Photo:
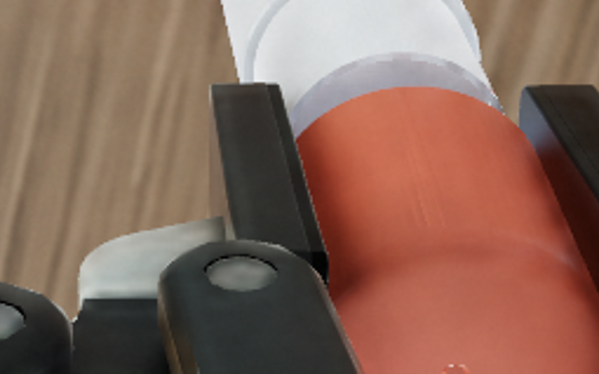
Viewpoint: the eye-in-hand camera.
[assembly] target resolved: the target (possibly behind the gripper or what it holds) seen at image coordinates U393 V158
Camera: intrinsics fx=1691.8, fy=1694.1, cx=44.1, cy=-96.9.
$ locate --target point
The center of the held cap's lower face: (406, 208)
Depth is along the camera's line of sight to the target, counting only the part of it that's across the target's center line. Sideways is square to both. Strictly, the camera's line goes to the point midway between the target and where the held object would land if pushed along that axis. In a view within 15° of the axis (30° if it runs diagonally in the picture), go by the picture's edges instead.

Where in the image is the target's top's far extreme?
(429, 252)
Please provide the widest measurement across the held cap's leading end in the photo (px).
281 px
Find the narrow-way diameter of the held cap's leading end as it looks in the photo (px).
238 px
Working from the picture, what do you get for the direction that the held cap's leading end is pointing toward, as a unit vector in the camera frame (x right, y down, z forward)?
[0.04, -0.36, 0.93]
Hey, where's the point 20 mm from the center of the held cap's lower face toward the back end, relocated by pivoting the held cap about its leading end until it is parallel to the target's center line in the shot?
(453, 332)
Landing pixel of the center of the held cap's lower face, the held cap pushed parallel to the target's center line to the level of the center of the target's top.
(397, 183)
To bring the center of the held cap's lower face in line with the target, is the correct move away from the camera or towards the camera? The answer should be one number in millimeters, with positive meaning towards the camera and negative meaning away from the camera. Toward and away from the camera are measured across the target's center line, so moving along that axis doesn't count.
2.8
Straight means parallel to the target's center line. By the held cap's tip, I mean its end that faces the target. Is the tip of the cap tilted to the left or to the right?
The tip is tilted to the right.
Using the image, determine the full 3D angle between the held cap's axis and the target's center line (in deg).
2.4°
